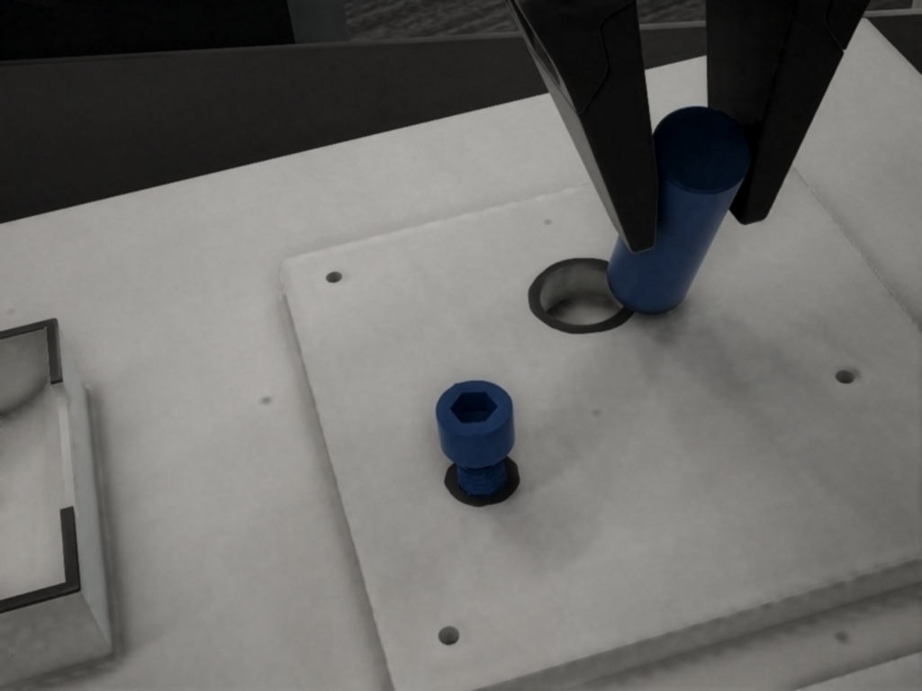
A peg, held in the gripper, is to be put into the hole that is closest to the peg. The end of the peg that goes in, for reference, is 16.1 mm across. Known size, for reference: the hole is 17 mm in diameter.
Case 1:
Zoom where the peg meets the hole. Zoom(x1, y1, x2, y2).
zoom(350, 0, 880, 530)
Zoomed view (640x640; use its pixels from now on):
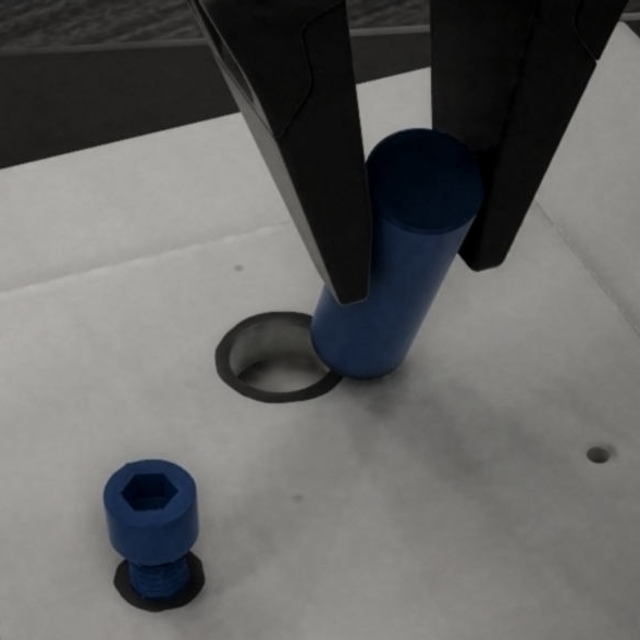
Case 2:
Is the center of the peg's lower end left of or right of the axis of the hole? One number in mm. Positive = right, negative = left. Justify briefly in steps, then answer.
Leading end at x=359, y=335, hole at x=281, y=355
Gap along the axis ≈ 4.7 mm
Pushed straight in, it lands at x=359, y=356
Its miss has a component of 78.1 px right
Scale that way ≈ 6.21 px/mm
Offset = 78.1 / 6.21 = 12.6 mm
=> +12.6
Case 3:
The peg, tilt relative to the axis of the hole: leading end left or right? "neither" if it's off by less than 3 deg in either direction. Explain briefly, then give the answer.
Leading end at x=359, y=335
50 mm back along its center line: x=425, y=180
If it were straight, that would be at x=362, y=66
The difference has a component of 57.9 px right
At about 7.54 px/mm, that's 57.9 / 7.54 = 7.7 mm
Its tail end leans asin(7.7 / 50) = 9° that way, so its leading end points left
=> Left
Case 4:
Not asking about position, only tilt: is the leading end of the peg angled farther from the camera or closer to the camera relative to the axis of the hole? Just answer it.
Farther
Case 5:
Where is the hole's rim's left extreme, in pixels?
x=228, y=356
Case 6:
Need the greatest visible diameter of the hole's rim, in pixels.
105
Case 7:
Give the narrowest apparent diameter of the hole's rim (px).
71
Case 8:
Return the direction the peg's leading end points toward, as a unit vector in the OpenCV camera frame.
[-0.04, 0.36, 0.93]
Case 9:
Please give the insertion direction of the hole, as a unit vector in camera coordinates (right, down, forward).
[0.09, 0.71, 0.70]
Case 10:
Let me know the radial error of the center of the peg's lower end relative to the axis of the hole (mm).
12.6
